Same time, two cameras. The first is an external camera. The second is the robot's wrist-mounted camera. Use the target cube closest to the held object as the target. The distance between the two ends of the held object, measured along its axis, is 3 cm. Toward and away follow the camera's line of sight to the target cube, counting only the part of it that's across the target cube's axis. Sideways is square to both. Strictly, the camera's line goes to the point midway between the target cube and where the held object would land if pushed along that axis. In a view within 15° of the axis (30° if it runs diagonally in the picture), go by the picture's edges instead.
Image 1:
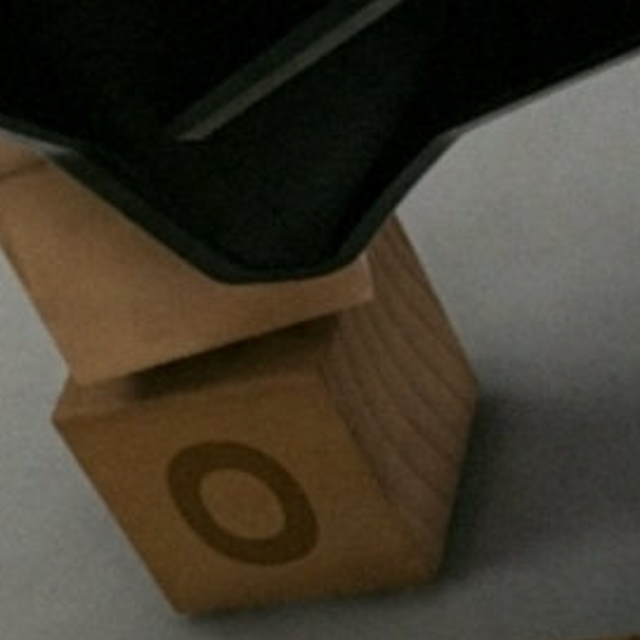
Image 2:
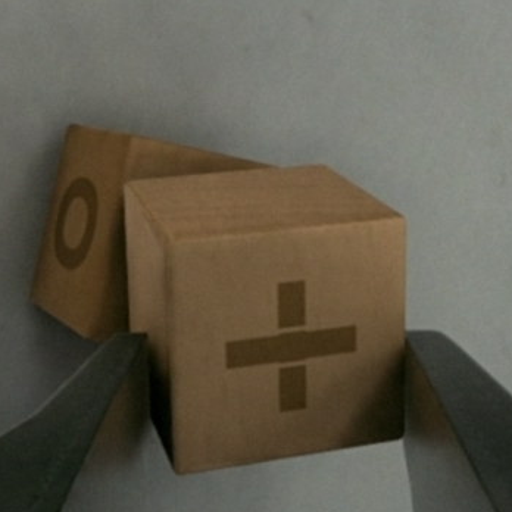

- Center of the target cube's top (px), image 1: [214, 294]
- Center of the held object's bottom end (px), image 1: [209, 238]
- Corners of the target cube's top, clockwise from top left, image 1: [125, 226], [380, 170], [319, 374], [43, 421]
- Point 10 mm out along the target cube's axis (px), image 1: [171, 218]
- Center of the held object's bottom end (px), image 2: [229, 270]
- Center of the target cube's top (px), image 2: [202, 253]
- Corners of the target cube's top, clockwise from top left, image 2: [131, 132], [309, 172], [268, 364], [84, 341]
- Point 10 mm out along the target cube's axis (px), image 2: [232, 264]
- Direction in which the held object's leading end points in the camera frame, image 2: [-0.29, -0.19, 0.94]
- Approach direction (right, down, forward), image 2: [-0.47, -0.06, 0.88]
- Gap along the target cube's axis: 5 mm
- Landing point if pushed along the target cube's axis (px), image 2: [213, 263]
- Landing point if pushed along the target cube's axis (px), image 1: [231, 277]
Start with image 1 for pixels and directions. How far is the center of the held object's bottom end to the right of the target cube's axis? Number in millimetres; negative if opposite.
+2
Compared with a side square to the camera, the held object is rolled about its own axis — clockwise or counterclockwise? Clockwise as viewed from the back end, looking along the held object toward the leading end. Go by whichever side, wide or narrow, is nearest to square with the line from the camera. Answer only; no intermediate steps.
Clockwise
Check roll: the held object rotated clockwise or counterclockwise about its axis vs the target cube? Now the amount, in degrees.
Counterclockwise, 18°
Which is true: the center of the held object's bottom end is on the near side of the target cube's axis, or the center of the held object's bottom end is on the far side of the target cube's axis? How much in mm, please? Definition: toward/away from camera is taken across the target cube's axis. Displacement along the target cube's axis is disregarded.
Far side, 1 mm
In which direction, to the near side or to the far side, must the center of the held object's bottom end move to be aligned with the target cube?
Near side
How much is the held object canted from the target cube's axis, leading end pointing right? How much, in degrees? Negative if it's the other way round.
-3
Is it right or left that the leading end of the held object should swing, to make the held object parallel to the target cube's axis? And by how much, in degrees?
Right, 3°
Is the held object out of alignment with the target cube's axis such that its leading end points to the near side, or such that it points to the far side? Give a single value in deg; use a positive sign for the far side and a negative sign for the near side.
+13
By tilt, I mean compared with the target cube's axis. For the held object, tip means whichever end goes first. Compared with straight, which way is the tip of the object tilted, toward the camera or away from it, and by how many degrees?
Away from the camera, 13°
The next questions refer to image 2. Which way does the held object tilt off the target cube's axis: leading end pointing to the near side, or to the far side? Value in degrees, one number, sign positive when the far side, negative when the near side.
+8
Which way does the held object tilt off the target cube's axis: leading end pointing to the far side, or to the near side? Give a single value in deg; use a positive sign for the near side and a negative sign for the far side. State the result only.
-8
